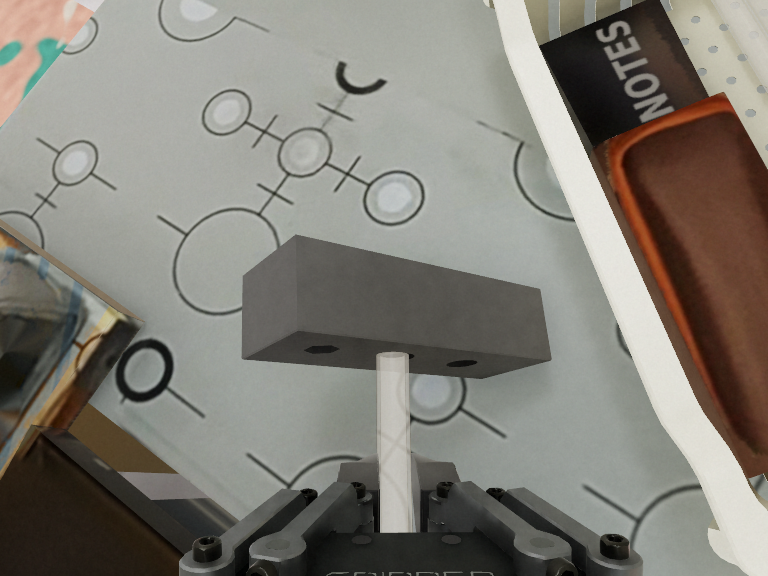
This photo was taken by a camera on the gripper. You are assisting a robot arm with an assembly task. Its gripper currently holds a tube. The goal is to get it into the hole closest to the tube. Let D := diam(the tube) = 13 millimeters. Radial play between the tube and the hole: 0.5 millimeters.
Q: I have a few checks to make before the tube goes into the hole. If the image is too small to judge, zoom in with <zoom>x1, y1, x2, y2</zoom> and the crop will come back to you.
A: <zoom>260, 320, 440, 500</zoom>
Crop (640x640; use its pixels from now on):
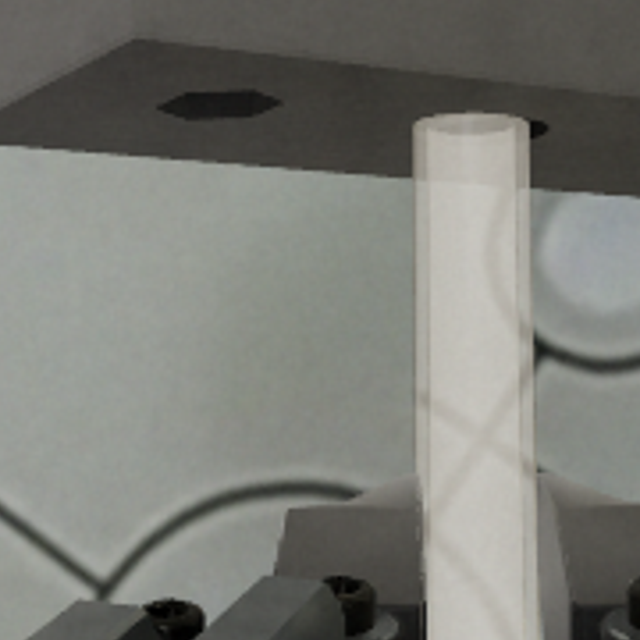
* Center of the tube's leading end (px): (470, 125)
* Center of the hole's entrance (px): (489, 132)
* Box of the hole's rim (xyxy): [430, 118, 549, 146]
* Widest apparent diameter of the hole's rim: 120 px
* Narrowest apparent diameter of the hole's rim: 27 px
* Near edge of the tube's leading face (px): (469, 113)
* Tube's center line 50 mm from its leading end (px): (477, 596)
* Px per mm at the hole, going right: 8.7
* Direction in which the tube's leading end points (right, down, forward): [-0.01, -0.95, 0.32]
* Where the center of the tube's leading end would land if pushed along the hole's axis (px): (470, 121)

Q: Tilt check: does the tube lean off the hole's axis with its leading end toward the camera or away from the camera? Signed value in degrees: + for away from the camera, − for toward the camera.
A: -1

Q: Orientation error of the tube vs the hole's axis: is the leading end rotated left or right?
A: Right

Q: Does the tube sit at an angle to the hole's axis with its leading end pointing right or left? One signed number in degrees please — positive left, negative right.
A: -3

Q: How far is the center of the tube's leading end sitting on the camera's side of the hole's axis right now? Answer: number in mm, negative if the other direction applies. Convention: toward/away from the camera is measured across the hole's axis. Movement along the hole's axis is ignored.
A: +7
